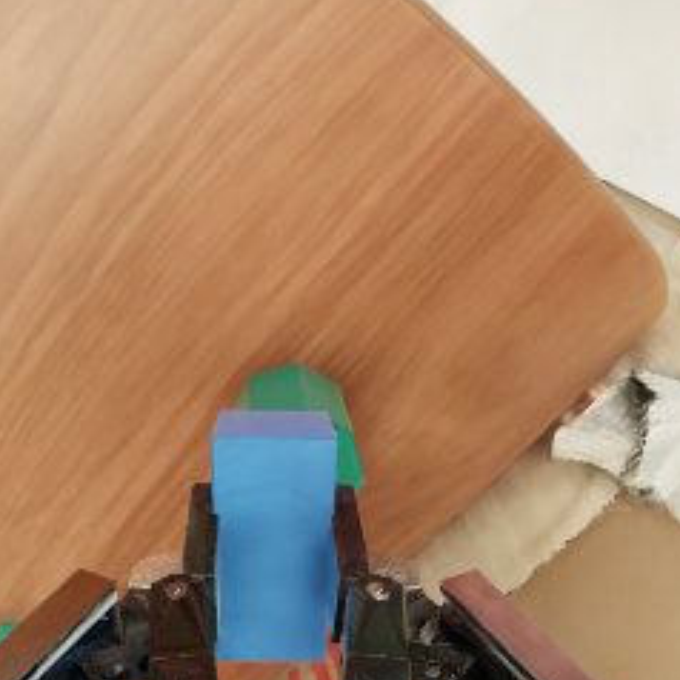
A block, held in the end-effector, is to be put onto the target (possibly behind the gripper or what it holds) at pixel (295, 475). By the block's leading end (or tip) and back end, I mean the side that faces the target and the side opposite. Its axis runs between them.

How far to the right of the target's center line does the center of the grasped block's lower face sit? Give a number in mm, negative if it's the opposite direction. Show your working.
Leading end at (271, 514), target at (295, 475)
Gap along the axis ≈ 6.5 mm
Pushed straight on, it lands at (270, 503)
Its miss has a component of 27.1 px to the left
Scale that way ≈ 3.53 px/mm
Offset = 27.1 / 3.53 = 7.7 mm
Final answer: -7.7

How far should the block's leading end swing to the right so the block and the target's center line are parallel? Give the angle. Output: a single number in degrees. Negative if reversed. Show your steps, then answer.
Leading end at (271, 514)
20 mm back along its center line: (272, 542)
If it were straight, that would be at (272, 554)
The difference has a component of 0.8 px to the right
At about 3.94 px/mm, that's 0.8 / 3.94 = 0.2 mm
Its back end leans asin(0.2 / 20) = 1° that way, so its leading end points to the left
Final answer: 1

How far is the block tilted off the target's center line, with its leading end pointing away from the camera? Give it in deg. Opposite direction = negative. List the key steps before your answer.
Leading end at (271, 514)
20 mm back along its center line: (272, 542)
If it were straight, that would be at (272, 554)
The difference has a component of 11.9 px nearer to the camera
At about 3.29 px/mm, that's 11.9 / 3.29 = 3.6 mm
Its back end leans asin(3.6 / 20) = 10° that way, so its leading end points further from the camera
Final answer: 10

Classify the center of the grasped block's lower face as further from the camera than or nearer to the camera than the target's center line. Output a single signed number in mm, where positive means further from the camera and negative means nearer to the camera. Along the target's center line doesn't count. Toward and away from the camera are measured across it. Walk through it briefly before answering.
Leading end at (271, 514), target at (295, 475)
Gap along the axis ≈ 6.5 mm
Pushed straight on, it lands at (270, 503)
Its miss has a component of 26.0 px further from the camera
Scale that way ≈ 3.09 px/mm
Offset = 26.0 / 3.09 = 8.4 mm
Final answer: 8.4
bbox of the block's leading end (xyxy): [218, 409, 327, 610]
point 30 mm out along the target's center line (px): (301, 532)
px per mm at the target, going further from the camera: 3.2
